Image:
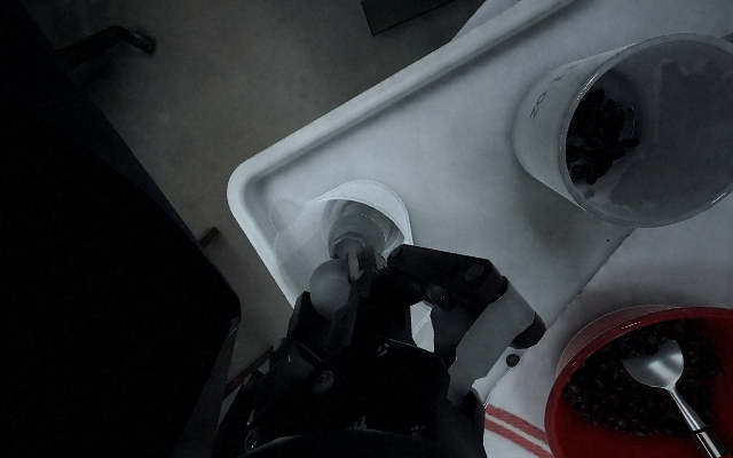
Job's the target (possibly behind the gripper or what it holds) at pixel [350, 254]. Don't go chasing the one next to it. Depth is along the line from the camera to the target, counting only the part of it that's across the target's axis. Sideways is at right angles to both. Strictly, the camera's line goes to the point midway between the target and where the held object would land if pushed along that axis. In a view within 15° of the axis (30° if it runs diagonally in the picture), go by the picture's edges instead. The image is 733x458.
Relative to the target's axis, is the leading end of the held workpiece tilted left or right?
Left
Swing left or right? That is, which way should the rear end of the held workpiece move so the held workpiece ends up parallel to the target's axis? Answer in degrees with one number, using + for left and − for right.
+10.7
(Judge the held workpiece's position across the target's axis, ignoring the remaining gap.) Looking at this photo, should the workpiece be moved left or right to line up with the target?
It should be moved left.
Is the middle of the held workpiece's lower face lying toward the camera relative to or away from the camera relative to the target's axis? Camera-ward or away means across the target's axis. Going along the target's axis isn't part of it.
Away
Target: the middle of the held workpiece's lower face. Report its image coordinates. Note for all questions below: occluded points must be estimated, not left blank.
(339, 286)
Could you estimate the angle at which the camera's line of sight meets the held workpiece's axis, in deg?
27.1 degrees
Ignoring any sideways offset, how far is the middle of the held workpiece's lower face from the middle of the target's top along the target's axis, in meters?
0.033 m
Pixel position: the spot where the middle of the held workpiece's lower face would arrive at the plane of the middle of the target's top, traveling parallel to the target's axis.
(350, 261)
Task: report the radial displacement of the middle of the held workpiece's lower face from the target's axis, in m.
0.004 m
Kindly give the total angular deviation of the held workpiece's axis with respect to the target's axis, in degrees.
11.6 degrees
